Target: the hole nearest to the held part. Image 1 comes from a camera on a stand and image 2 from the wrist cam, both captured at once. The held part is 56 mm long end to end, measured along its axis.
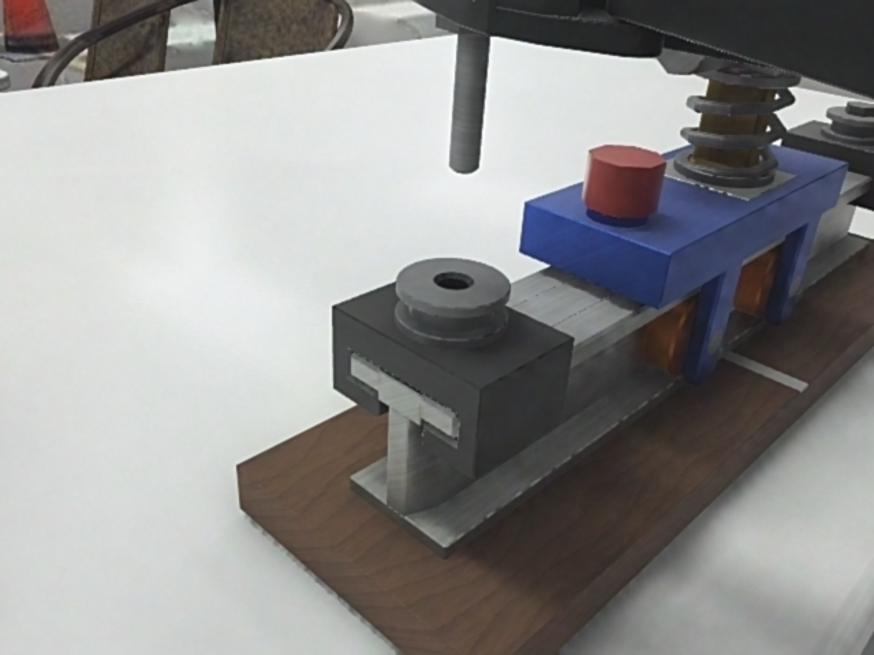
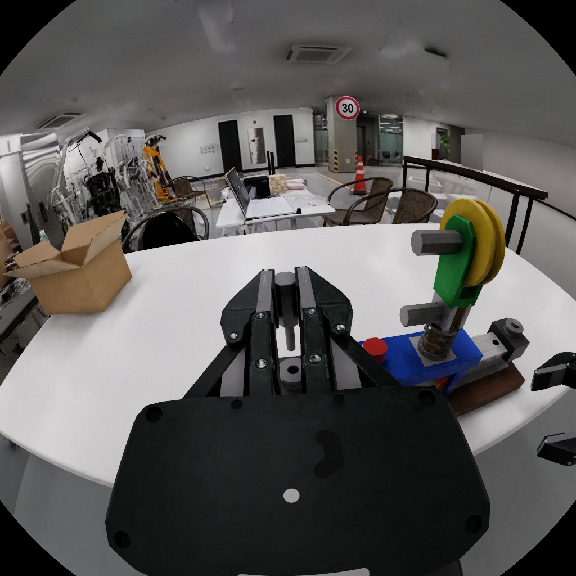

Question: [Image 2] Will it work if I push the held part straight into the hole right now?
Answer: Yes. It's lined up and straight, so guide it straight in.
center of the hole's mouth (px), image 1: (453, 280)
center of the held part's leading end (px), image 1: (463, 170)
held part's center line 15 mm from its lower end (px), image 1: (469, 92)
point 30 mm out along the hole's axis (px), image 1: (463, 138)
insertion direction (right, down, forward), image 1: [-0.05, 0.87, 0.49]
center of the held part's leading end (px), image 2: (291, 348)
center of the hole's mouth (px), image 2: (293, 369)
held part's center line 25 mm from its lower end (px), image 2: (288, 321)
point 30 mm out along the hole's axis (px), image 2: (290, 342)
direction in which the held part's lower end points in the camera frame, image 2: [0.07, 0.83, 0.55]
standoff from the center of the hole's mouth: 23.9 mm
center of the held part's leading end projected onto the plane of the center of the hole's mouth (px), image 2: (293, 370)
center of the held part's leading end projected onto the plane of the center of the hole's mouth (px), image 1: (455, 281)
